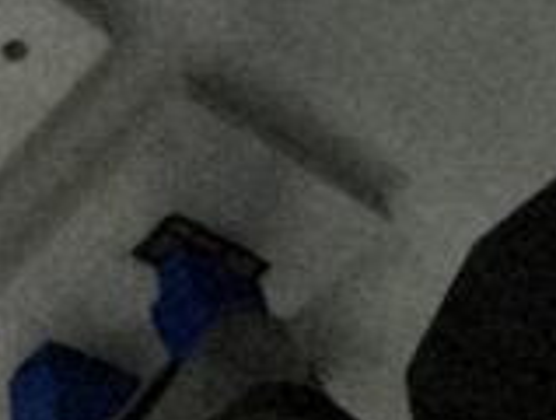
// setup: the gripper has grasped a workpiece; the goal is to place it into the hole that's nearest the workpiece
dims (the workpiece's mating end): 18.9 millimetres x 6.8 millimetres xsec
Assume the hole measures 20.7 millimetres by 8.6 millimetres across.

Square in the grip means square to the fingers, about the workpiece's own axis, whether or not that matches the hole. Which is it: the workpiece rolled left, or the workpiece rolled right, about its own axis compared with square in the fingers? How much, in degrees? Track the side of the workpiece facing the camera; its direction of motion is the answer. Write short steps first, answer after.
Across its leading end, its midline runs from [195, 285] to [222, 262]
Square in the fingers, that would run from [195, 285] to [222, 262]
So it's rolled about 0°
Answer: 0°
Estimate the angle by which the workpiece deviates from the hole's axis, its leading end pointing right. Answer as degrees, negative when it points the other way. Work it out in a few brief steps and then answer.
Leading end at [208, 274]
10 mm back along its center line: [219, 318]
If it were straight, that would be at [220, 318]
The difference has a component of 1.0 px left
At about 6.21 px/mm, that's 1.0 / 6.21 = 0.2 mm
Its tail end leans asin(0.2 / 10) = 1° that way, so its leading end points right
Answer: 1
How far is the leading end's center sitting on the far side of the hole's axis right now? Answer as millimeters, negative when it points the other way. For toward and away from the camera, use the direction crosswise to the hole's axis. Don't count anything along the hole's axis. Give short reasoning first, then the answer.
Leading end at [208, 274], hole at [203, 259]
Gap along the axis ≈ 6.1 mm
Pushed straight in, it lands at [202, 249]
Its miss has a component of 10.3 px towards the camera
Scale that way ≈ 4.04 px/mm
Offset = 10.3 / 4.04 = 2.5 mm
Answer: -2.5
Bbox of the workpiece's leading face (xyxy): [154, 240, 261, 305]
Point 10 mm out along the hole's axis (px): [214, 301]
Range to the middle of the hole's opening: 19.6 cm
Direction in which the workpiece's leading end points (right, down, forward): [-0.18, -0.68, 0.71]
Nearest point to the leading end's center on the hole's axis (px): [209, 284]
